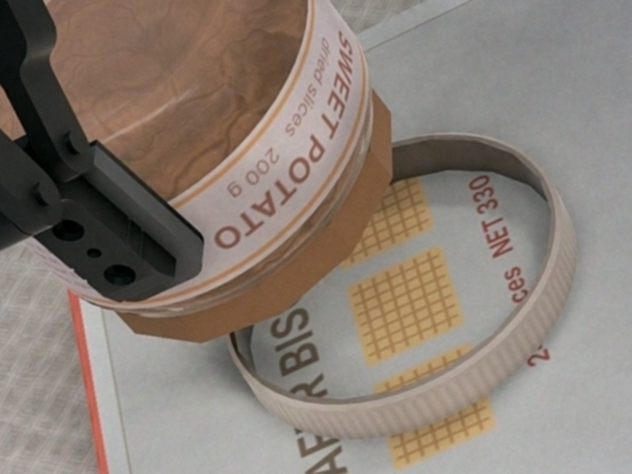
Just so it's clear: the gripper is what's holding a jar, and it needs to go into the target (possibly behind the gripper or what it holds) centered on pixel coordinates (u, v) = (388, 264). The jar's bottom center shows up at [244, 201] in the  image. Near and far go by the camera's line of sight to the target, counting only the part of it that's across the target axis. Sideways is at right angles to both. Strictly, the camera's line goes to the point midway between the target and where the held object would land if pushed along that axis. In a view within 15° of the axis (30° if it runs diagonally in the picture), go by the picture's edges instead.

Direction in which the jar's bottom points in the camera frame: [0.49, 0.58, 0.66]
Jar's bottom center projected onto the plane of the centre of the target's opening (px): [295, 285]
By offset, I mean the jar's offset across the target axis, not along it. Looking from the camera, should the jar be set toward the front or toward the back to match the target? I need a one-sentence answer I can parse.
It should be set toward the front.
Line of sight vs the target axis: 49.5 degrees
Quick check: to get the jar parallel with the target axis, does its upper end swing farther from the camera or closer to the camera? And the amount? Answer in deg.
1.2 degrees farther
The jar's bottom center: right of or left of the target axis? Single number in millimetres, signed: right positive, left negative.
-20.4
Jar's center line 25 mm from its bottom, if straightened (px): [196, 123]
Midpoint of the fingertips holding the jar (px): [195, 129]
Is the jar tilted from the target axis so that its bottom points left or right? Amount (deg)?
6.6 degrees right
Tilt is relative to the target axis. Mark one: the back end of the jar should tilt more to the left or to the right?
right
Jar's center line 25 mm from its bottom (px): [185, 132]
